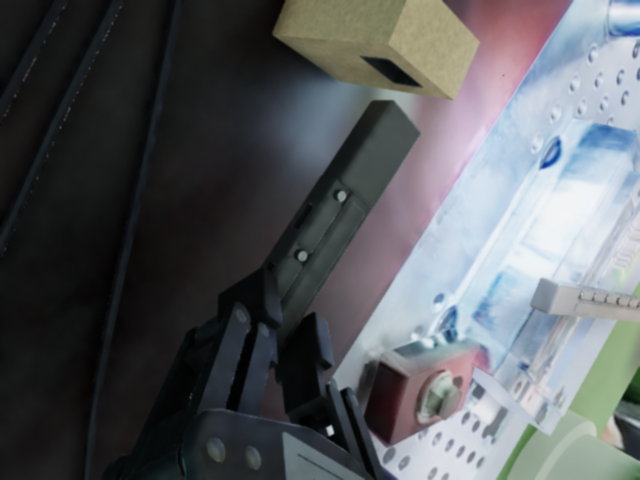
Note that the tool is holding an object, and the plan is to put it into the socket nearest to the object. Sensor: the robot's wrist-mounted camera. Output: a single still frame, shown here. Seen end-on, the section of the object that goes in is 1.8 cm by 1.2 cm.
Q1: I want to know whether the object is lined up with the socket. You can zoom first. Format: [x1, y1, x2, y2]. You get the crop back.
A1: [220, 10, 520, 310]
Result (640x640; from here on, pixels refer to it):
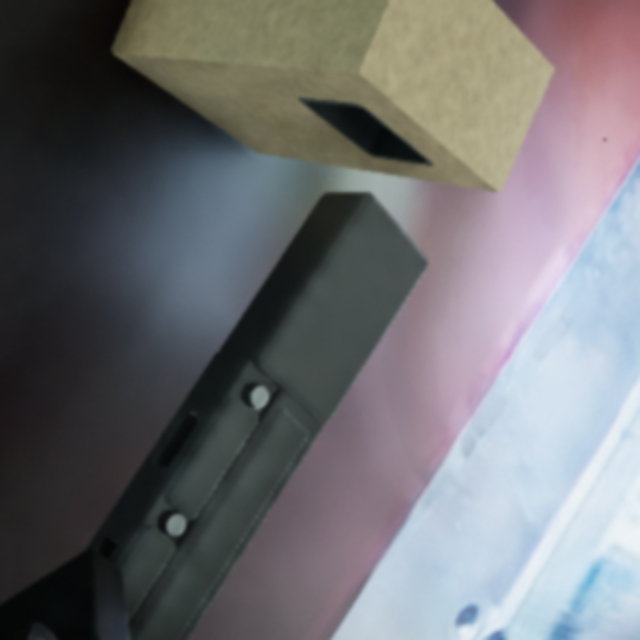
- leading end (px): (379, 225)
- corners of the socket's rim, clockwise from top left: (302, 100), (361, 107), (429, 163), (371, 154)
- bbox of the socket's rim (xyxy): [302, 100, 429, 163]
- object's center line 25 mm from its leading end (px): (297, 351)
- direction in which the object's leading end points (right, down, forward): [0.54, -0.83, 0.14]
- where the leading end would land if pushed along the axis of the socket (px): (407, 158)
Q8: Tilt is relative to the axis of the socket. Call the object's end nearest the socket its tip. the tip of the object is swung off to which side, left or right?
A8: right
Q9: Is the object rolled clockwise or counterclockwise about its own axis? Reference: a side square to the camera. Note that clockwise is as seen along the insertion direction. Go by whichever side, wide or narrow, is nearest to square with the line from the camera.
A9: clockwise
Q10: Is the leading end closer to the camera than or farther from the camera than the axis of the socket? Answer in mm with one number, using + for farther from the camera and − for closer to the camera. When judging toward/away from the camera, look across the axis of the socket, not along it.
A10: 5
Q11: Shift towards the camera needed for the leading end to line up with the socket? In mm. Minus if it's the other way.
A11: 5
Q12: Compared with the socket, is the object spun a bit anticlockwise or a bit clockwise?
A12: anticlockwise
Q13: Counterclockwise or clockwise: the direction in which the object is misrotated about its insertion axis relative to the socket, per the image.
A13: counterclockwise
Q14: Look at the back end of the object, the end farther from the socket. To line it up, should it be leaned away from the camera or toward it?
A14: Away
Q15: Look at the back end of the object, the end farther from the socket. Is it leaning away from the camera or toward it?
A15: Toward it
